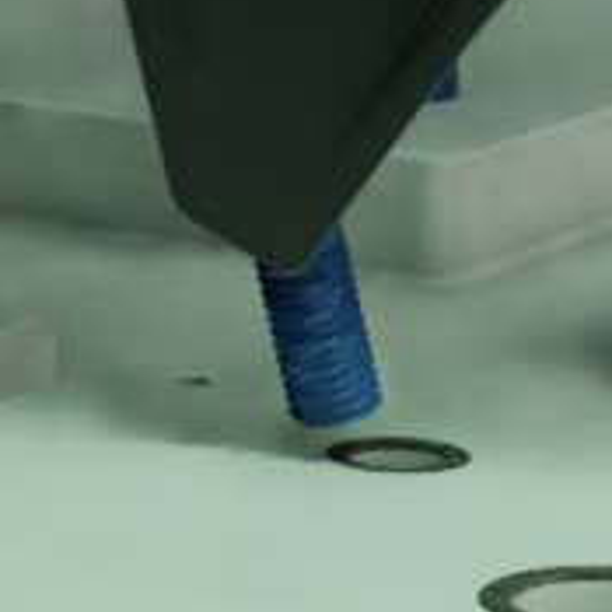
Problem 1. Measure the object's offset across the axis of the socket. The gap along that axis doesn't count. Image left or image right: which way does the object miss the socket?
Image left
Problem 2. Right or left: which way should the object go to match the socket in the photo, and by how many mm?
Right, 5.5 mm
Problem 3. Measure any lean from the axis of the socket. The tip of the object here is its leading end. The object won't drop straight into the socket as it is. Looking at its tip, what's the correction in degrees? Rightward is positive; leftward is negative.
-14°
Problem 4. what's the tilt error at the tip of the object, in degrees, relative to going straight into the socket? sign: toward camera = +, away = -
-13°
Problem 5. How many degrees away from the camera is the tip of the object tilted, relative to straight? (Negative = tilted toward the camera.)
13°
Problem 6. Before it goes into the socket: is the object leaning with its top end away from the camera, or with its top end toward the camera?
toward
